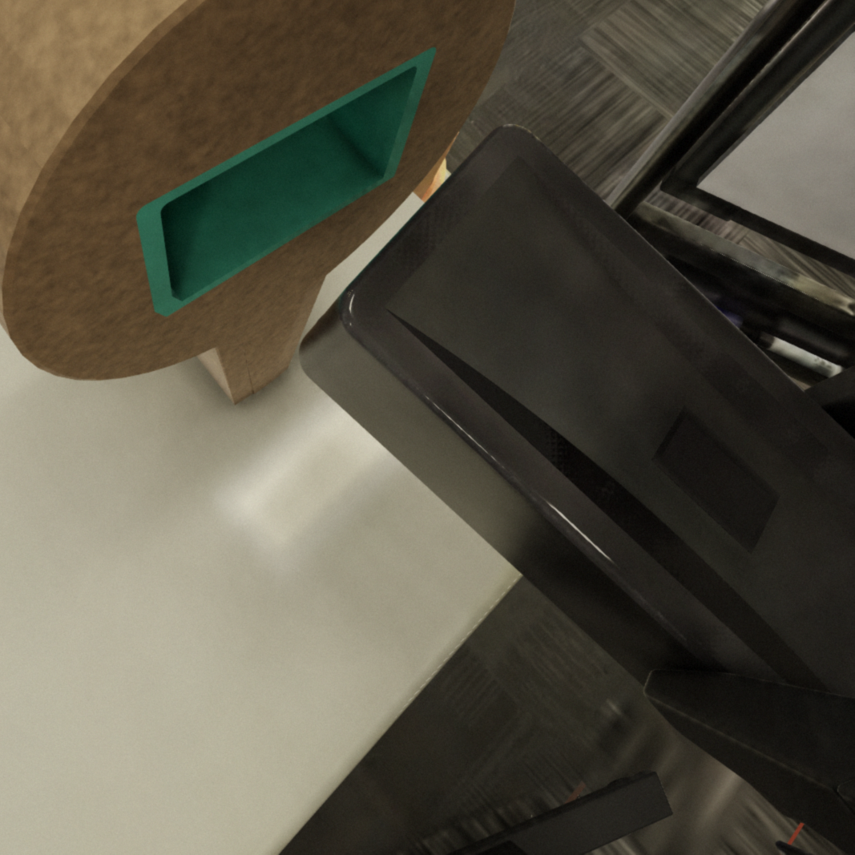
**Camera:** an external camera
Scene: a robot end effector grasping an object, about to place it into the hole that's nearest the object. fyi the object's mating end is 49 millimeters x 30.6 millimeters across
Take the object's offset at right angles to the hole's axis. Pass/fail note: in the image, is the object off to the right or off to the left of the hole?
Off to the right

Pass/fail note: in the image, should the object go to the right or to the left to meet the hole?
To the left

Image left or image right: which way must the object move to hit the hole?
Image left

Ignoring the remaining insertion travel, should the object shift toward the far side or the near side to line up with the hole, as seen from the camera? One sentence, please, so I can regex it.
It should shift toward the near side.

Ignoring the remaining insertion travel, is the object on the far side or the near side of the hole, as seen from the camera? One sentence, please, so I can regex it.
It is on the far side.

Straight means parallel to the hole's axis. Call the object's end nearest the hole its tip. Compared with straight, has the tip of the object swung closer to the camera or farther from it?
closer

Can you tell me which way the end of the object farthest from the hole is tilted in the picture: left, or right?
Right

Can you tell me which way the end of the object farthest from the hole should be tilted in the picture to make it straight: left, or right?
Left

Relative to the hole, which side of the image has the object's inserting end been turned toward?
Left
